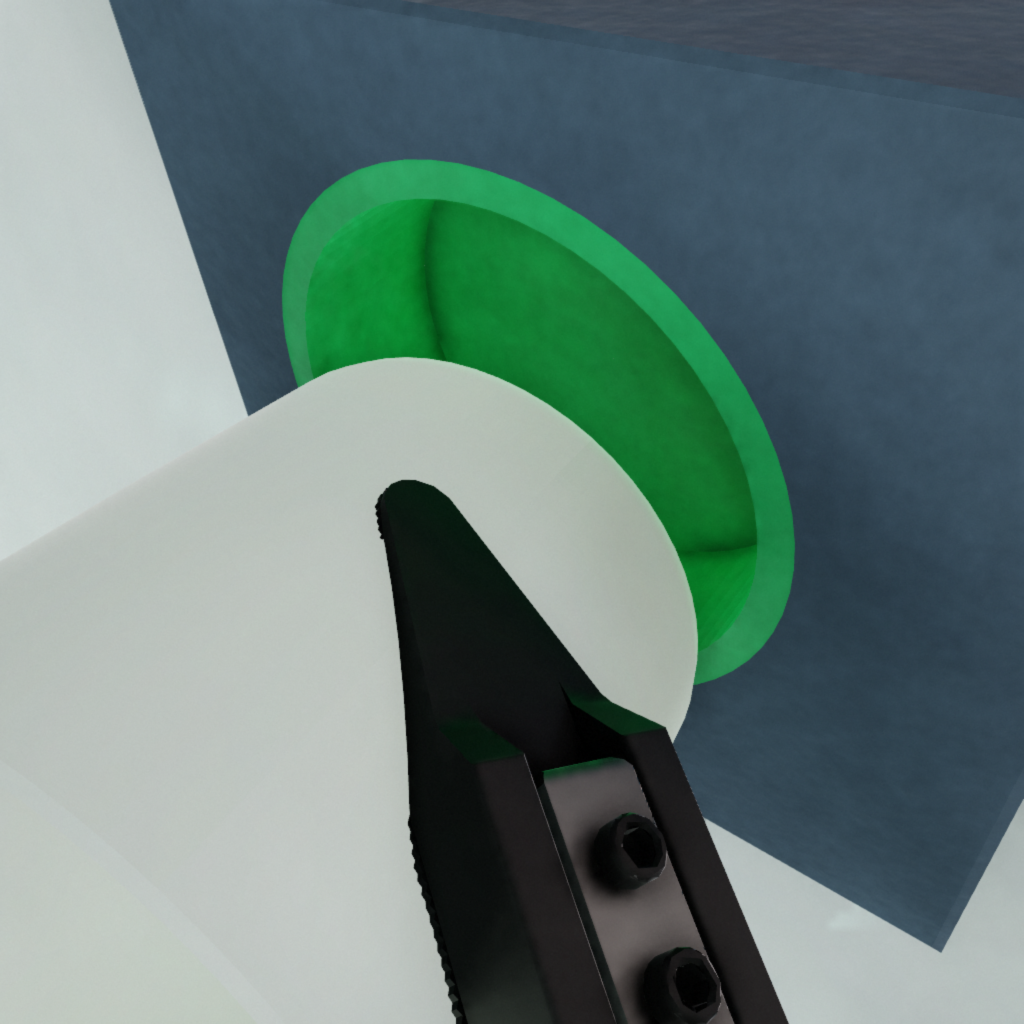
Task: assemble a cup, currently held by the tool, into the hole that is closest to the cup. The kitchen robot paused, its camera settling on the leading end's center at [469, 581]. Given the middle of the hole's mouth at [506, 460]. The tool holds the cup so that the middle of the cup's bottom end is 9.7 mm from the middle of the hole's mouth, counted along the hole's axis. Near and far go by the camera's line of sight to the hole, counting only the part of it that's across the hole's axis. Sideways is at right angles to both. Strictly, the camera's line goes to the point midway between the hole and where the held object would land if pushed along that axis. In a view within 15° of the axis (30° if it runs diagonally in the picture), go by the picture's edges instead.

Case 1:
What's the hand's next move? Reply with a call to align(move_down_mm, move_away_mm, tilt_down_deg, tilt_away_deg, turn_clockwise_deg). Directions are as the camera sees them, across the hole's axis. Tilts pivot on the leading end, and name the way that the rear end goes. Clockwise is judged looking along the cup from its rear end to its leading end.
align(-9.0, -15.8, 0, 13, 0)
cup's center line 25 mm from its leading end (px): [374, 681]
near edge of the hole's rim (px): [644, 310]
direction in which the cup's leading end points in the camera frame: [0.48, -0.50, 0.72]
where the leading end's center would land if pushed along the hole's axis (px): [506, 542]
